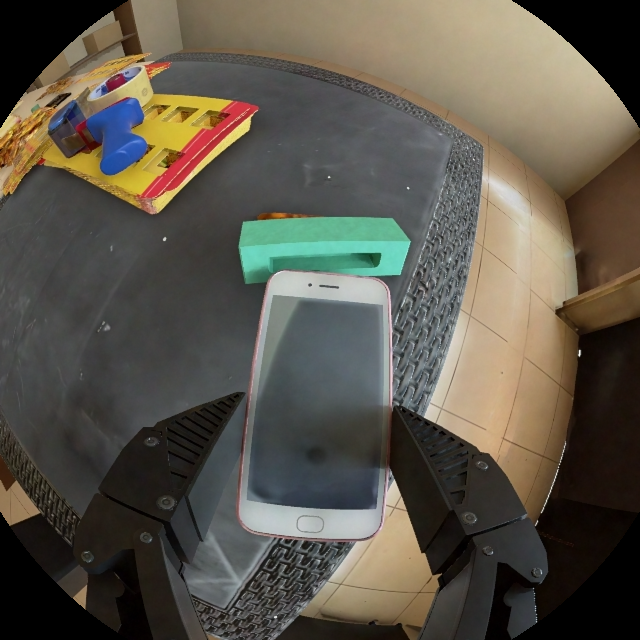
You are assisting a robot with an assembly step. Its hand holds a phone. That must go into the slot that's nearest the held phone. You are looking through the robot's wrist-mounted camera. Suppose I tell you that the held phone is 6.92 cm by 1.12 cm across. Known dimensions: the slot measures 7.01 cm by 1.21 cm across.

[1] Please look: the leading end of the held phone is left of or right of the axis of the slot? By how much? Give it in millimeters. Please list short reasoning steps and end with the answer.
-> Leading end at (329, 276), slot at (326, 261)
Gap along the axis ≈ 11.2 mm
Pushed straight in, it lands at (326, 264)
Its miss has a component of 0.9 px left
Scale that way ≈ 1.65 px/mm
Offset = 0.9 / 1.65 = 0.5 mm
Final answer: 0.5 mm left
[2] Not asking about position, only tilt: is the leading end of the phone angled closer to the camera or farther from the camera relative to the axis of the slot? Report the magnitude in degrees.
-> 13° closer
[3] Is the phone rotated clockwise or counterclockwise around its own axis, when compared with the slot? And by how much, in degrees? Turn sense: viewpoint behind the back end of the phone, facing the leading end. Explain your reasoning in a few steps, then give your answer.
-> Across its leading end, its midline runs from (280, 272) to (378, 281)
Matched to the slot, that would run from (279, 271) to (378, 282)
So it's rolled about 1° counterclockwise
Final answer: 1° counterclockwise
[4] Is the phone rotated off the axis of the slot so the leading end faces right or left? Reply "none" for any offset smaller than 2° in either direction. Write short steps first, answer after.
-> Leading end at (329, 276)
50 mm back along its center line: (323, 360)
If it were straight, that would be at (349, 347)
The difference has a component of 30.1 px left
At about 2.1 px/mm, that's 30.1 / 2.1 = 14.3 mm
Its back end leans asin(14.3 / 50) = 17° that way, so its leading end points right
Final answer: Right
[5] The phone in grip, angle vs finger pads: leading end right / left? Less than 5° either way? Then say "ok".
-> ok
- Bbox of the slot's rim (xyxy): [267, 252, 382, 273]
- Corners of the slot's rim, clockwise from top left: (267, 257), (382, 252), (378, 267), (268, 273)
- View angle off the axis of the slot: 38°
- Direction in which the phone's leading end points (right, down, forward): [0.08, -0.91, 0.40]
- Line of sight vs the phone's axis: 56°
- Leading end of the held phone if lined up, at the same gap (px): (329, 273)
